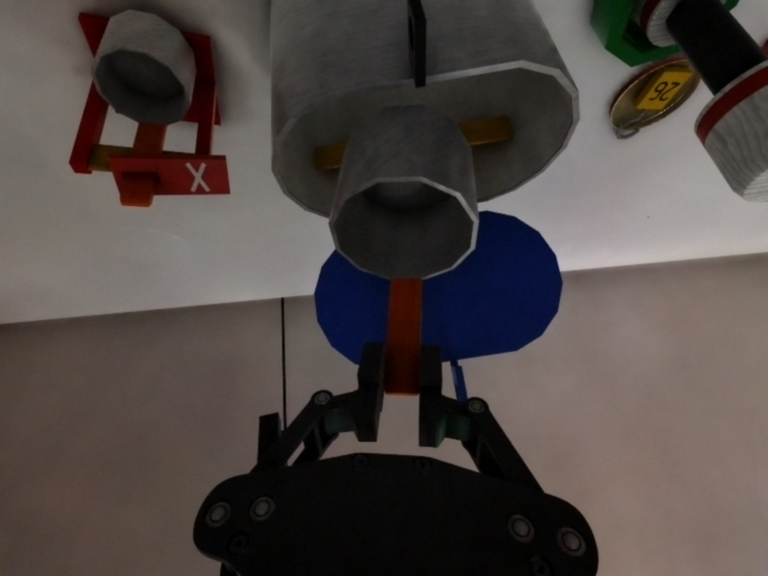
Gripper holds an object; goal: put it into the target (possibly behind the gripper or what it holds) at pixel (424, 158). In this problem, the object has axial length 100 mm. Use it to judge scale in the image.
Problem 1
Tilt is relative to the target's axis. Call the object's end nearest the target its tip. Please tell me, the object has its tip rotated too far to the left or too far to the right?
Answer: Too far to the right.
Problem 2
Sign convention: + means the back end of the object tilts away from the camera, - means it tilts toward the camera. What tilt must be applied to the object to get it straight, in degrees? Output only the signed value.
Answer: +13.1
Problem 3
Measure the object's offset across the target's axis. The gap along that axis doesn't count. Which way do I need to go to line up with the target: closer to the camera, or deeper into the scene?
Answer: Deeper into the scene.
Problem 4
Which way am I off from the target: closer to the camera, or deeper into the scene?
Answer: Closer to the camera.
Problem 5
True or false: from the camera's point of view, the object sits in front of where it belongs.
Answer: True
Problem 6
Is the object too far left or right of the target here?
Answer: left
